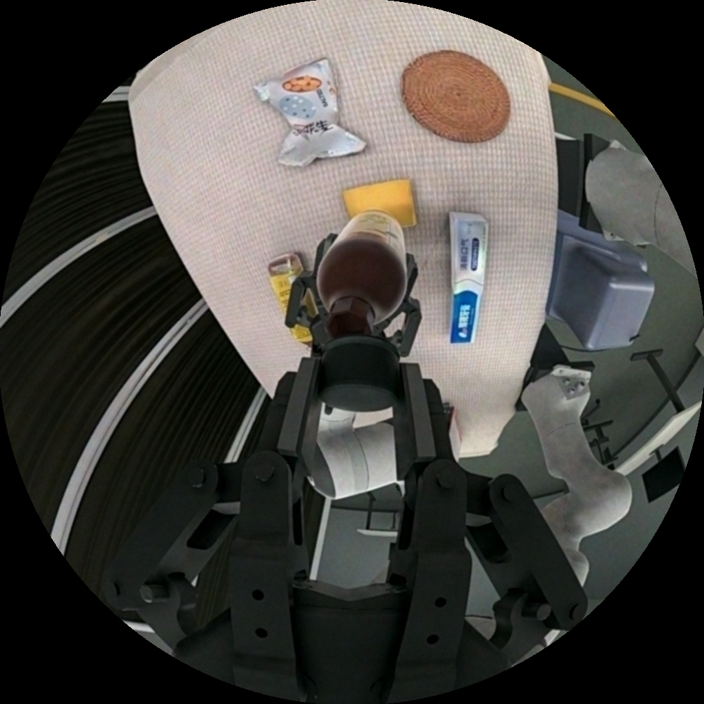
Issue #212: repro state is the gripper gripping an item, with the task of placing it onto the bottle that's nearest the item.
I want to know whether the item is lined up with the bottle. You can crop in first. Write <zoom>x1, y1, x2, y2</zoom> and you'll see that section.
<zoom>290, 240, 490, 440</zoom>
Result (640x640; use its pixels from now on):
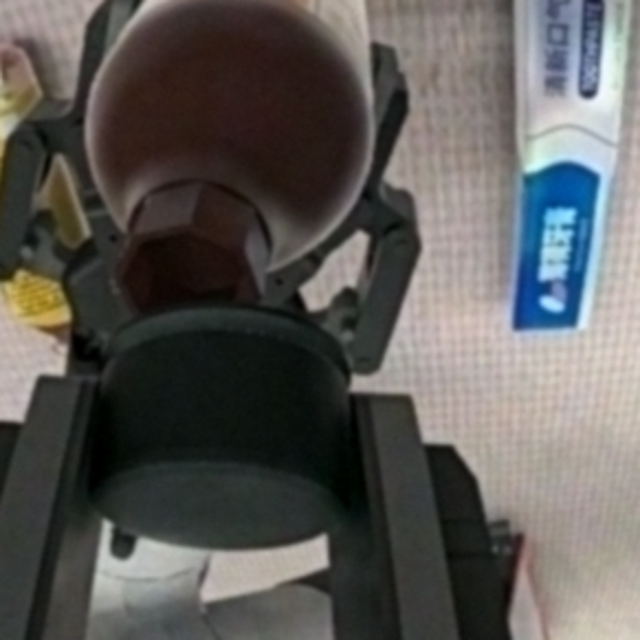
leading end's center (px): [225, 372]
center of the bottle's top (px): [186, 286]
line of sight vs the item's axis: 60°
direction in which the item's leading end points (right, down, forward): [0.07, -0.86, 0.51]
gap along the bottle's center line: 30 mm
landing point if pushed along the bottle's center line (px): [248, 232]
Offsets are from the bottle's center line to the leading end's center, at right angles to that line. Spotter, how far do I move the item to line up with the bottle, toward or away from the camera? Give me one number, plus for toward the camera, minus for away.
-12 mm
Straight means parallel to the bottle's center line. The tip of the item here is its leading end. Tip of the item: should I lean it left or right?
Right.
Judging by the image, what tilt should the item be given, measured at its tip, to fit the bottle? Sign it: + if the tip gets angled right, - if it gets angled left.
6°
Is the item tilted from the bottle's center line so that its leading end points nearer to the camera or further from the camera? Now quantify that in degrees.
15° nearer
